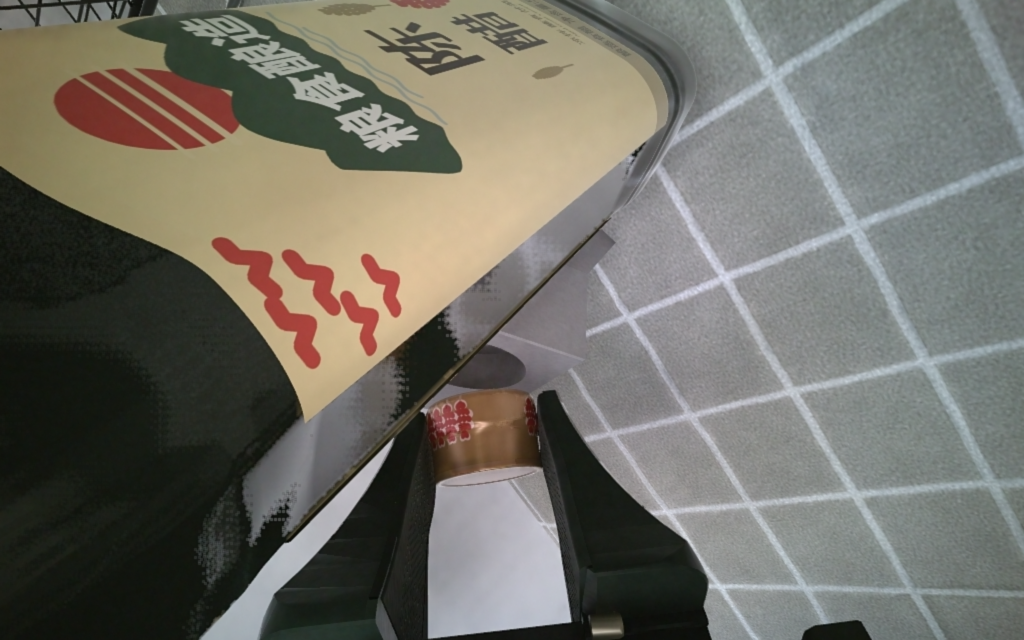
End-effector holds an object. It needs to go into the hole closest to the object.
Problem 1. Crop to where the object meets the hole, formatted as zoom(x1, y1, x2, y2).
zoom(360, 200, 640, 480)
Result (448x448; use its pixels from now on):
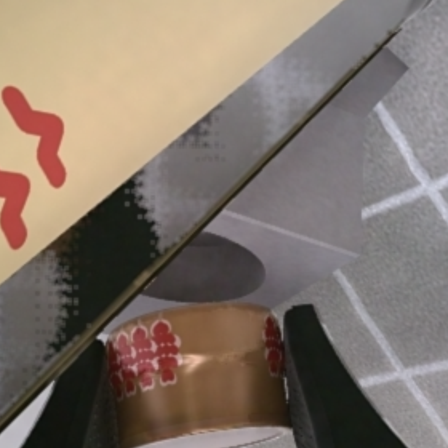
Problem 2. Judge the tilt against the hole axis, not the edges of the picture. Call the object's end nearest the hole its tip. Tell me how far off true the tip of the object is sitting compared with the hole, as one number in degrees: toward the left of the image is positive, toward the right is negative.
15°
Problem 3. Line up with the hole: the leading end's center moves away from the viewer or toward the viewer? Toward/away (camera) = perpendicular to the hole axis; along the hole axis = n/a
toward
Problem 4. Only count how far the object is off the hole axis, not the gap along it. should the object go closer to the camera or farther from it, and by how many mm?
closer to the camera, 4 mm
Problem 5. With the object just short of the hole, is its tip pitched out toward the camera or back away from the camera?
Out toward the camera
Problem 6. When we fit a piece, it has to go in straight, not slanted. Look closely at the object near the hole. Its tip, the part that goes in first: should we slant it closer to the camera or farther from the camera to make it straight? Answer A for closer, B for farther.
B
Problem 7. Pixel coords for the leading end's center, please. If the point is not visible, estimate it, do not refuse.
(192, 326)
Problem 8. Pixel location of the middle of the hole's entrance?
(175, 267)
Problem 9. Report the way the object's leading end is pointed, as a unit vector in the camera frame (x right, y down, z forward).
[-0.15, -0.91, 0.39]
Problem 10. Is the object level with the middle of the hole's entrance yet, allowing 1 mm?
no
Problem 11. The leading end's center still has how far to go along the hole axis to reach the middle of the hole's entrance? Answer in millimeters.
10 mm
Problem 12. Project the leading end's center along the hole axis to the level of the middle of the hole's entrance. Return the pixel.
(198, 279)
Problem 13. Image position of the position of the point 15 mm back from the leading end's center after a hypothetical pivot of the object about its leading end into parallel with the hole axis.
(182, 402)
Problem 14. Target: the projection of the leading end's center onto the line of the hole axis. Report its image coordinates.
(168, 315)
